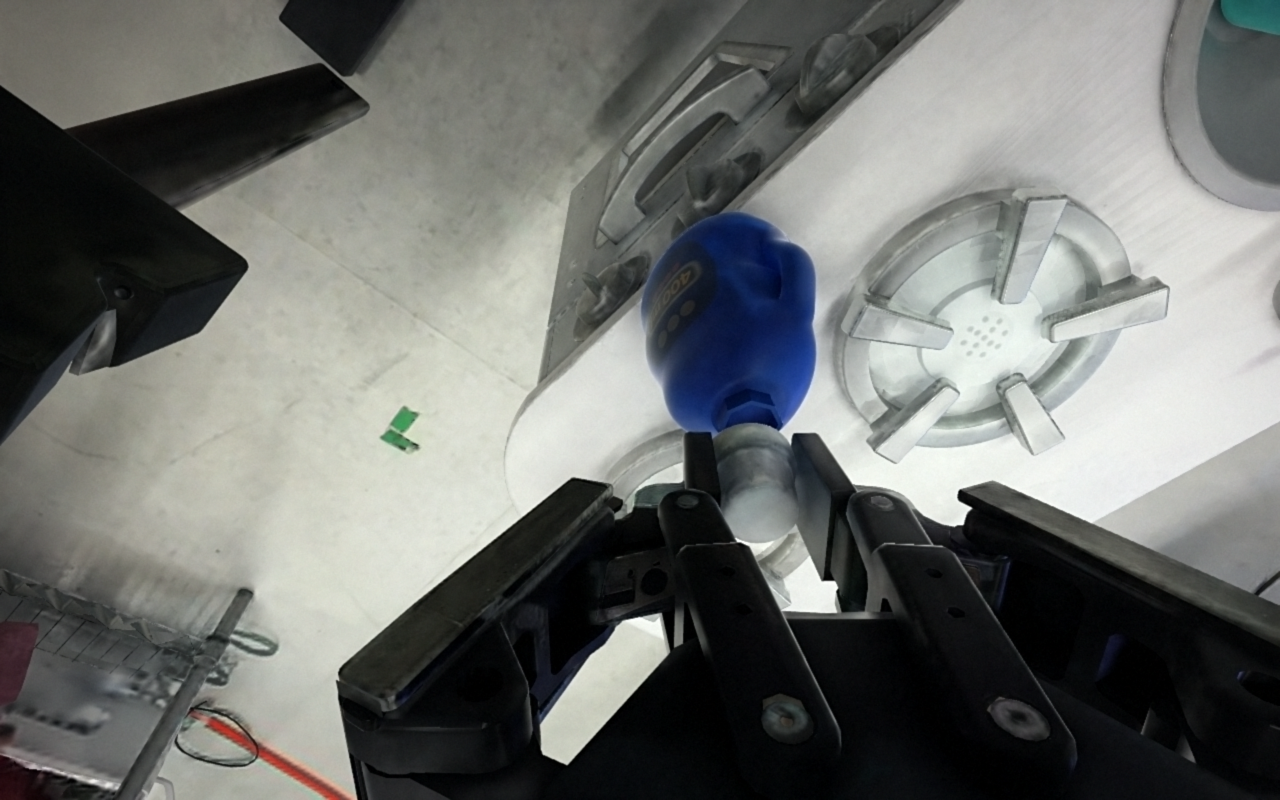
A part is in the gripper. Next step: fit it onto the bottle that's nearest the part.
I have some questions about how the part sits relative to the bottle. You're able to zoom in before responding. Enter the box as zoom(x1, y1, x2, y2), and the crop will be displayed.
zoom(590, 290, 840, 540)
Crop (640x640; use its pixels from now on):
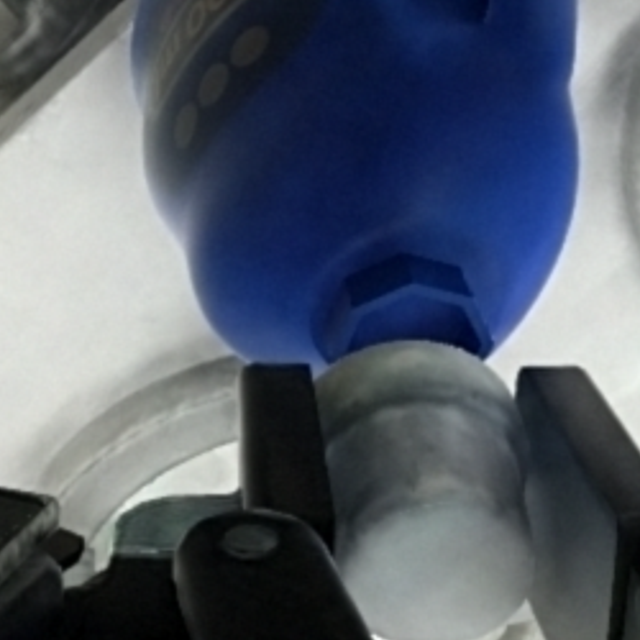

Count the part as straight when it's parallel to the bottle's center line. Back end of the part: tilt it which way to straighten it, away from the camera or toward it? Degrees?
Away from the camera, 6.3°

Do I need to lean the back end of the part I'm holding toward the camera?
No.

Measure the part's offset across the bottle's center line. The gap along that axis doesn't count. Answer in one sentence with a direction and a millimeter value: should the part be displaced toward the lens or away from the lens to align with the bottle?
It should be displaced 6 mm away from the lens.

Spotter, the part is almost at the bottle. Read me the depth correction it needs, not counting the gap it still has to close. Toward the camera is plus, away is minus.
-6 mm

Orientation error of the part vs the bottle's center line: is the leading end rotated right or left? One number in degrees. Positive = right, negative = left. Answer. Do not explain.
0.6
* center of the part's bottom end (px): [402, 435]
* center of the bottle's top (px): [411, 352]
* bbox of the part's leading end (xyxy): [286, 337, 519, 528]
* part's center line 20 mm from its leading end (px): [431, 552]
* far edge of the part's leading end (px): [428, 525]
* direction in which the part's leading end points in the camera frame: [0.01, -0.48, 0.88]
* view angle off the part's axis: 35.0 degrees
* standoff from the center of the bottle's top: 21 mm
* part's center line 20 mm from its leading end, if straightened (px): [439, 568]
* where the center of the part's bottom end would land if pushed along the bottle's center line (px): [370, 319]
